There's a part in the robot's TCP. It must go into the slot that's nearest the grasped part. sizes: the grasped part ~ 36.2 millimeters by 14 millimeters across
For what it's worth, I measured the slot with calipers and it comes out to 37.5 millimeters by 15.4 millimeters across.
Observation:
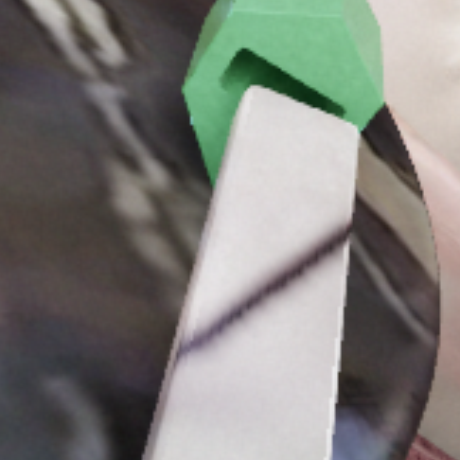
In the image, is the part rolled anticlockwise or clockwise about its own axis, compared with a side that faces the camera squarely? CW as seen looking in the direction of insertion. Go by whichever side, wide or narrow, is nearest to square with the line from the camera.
Clockwise

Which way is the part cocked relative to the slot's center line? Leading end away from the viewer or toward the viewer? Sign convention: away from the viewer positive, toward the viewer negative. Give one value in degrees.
-6

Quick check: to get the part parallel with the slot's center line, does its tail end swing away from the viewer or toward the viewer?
Toward

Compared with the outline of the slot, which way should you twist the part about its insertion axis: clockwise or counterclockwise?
Twist it clockwise.

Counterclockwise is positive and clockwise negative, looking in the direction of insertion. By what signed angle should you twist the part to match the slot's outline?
-10°

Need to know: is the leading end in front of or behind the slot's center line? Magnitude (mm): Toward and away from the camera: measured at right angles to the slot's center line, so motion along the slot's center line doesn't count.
4.0 mm behind

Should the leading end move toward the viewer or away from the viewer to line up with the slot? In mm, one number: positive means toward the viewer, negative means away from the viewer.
4.0

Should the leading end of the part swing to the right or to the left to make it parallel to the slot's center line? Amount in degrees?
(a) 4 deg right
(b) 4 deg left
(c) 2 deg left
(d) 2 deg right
c

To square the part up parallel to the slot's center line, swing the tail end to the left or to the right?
Right

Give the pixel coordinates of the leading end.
[297, 119]

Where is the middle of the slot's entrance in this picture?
[282, 97]

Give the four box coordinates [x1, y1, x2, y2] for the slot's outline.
[219, 47, 344, 142]

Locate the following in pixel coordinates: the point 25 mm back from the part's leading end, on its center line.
[288, 173]

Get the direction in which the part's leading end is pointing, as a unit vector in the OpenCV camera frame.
[0.16, -0.73, 0.67]

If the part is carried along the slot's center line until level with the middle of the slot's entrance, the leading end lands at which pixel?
[298, 111]
